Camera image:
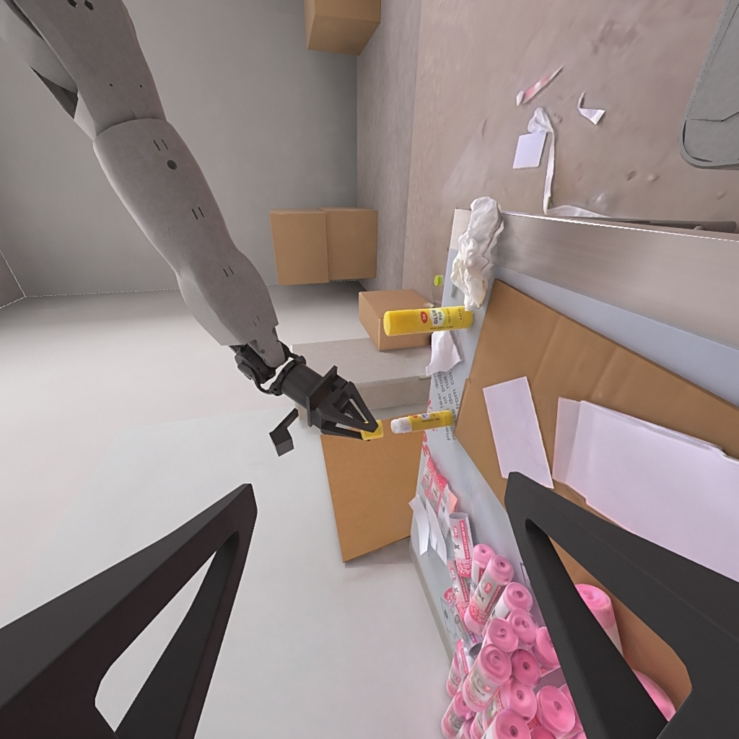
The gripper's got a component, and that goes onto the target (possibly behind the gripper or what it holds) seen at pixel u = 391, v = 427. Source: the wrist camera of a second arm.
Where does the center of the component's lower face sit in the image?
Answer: [380, 428]

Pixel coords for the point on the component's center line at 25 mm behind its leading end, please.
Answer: [364, 431]

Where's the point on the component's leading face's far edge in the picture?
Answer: [378, 428]

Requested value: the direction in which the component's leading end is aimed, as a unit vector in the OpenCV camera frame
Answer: [0.97, -0.12, 0.23]

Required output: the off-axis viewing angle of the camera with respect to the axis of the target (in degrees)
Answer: 74.4°

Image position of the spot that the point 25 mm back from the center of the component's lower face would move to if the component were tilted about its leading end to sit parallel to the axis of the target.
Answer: [364, 431]

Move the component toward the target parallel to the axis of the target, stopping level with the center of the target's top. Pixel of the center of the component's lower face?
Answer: [391, 426]

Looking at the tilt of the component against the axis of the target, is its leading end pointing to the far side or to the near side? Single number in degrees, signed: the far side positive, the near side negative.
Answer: 0.1

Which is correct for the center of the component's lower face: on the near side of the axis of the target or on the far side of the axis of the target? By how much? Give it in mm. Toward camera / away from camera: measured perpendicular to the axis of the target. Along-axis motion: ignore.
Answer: Hard to tell from this view: probably between 6.0 mm to the near side and 18.0 mm to the far side. A closer look or another angle would help.
